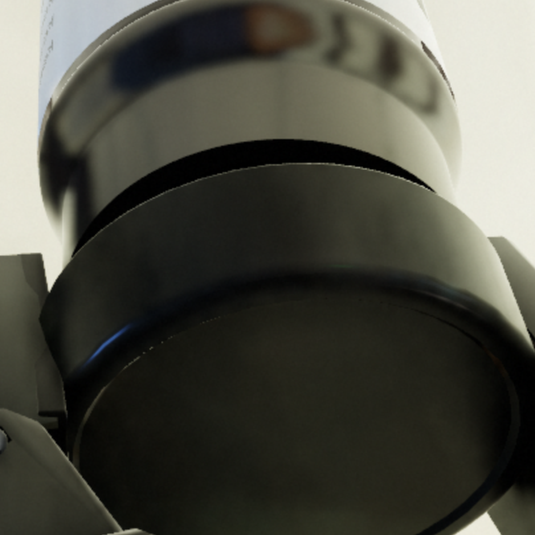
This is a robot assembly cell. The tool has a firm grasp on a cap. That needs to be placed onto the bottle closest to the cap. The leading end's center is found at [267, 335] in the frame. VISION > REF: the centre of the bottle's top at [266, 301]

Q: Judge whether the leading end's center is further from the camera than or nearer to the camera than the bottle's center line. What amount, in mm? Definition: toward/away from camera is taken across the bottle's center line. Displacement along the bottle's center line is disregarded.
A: 0 mm
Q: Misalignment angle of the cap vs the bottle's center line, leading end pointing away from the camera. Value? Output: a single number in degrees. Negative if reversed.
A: -4
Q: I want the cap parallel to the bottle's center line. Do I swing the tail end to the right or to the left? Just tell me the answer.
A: left
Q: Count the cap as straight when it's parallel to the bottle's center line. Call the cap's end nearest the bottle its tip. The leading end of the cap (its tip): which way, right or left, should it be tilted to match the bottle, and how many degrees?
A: Right, 3°
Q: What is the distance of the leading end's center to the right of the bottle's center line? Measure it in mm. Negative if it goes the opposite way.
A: 0
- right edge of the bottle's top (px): [478, 275]
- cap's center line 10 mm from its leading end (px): [285, 417]
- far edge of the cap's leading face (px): [287, 476]
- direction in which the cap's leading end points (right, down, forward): [-0.01, -0.67, 0.75]
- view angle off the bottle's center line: 43°
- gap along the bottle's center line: 4 mm
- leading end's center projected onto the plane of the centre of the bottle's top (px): [263, 305]
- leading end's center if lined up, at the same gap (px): [270, 332]
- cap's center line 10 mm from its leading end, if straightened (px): [278, 412]
